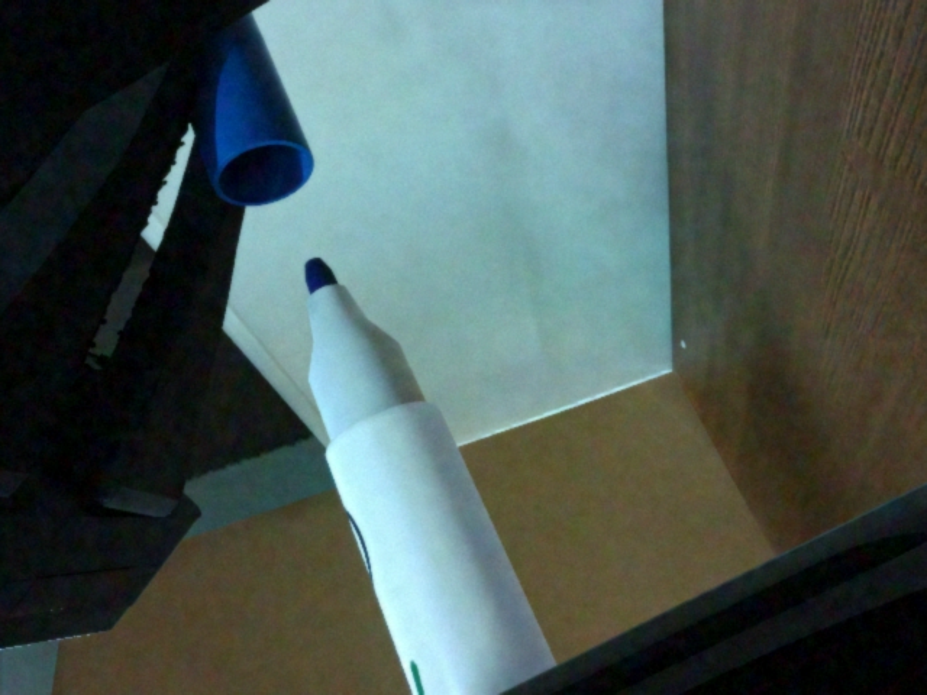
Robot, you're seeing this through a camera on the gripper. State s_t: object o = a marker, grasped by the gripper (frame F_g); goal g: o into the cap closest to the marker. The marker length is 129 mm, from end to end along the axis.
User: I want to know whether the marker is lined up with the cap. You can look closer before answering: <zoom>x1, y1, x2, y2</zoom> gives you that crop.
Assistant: <zoom>40, 50, 470, 480</zoom>
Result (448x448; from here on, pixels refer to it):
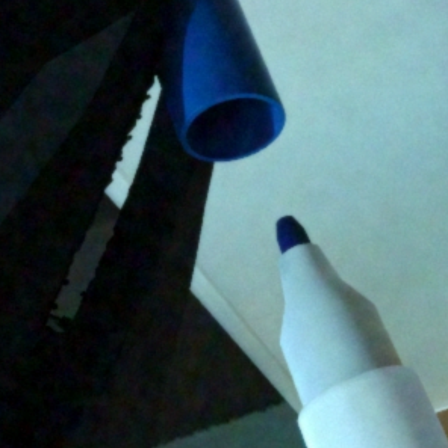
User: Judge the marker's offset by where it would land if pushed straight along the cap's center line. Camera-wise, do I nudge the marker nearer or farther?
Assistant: farther
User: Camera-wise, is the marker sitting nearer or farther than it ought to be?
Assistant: nearer
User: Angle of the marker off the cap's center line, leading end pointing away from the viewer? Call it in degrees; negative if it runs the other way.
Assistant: 4
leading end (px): [283, 217]
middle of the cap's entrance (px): [234, 129]
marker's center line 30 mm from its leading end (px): [365, 415]
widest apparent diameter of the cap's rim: 96 px
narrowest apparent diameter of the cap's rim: 56 px
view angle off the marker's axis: 57°
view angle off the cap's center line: 55°
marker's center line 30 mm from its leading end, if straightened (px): [363, 421]
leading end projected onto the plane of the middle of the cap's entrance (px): [244, 117]
